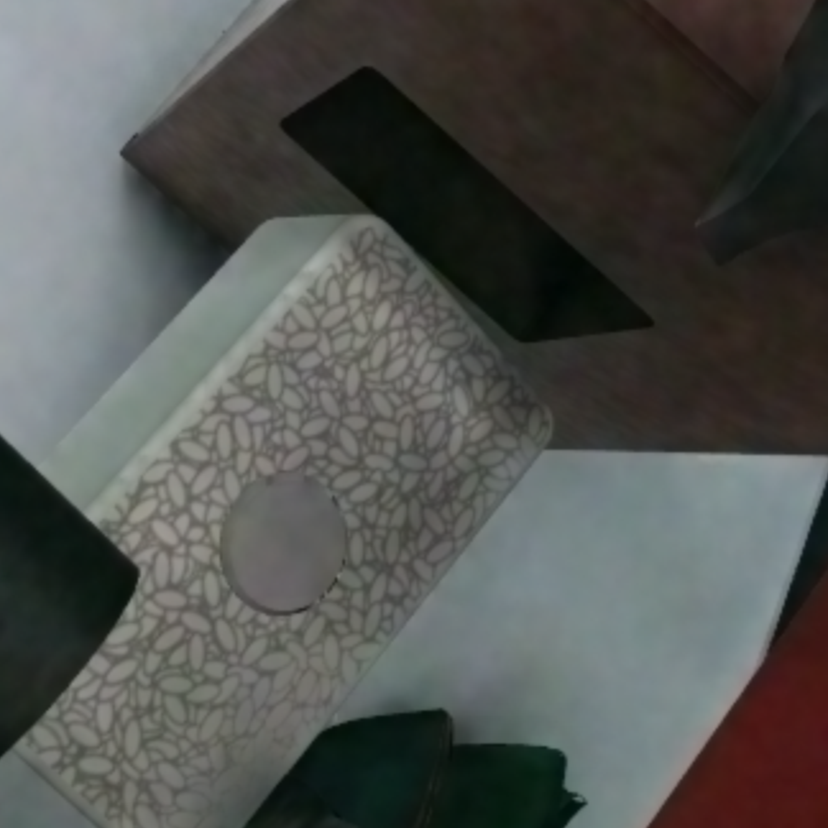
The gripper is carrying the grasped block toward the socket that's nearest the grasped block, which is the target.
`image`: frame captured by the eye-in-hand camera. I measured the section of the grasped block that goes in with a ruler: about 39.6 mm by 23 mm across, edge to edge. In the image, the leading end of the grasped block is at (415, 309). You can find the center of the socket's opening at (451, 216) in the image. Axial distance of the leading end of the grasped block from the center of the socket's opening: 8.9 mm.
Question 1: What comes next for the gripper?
Twist the grasped block 11° counterclockwise, as seen from its tail end. Move the grasped block 3 mm left and 10 mm to the near side. Then push it straight in.
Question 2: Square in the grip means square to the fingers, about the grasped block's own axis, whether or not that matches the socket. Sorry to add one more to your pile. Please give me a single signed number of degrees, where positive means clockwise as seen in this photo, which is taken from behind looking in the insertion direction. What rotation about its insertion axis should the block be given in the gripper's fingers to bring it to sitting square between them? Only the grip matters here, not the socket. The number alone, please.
-11
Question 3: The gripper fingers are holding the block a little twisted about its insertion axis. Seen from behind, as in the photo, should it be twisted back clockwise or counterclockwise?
Counterclockwise
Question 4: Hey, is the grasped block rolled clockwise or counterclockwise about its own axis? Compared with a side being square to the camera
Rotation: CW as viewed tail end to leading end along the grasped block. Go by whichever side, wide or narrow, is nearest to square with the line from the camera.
clockwise
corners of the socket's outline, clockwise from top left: (275, 124), (368, 62), (661, 326), (519, 344)
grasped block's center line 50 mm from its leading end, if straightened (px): (177, 623)
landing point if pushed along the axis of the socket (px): (453, 258)
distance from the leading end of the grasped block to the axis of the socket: 10 mm
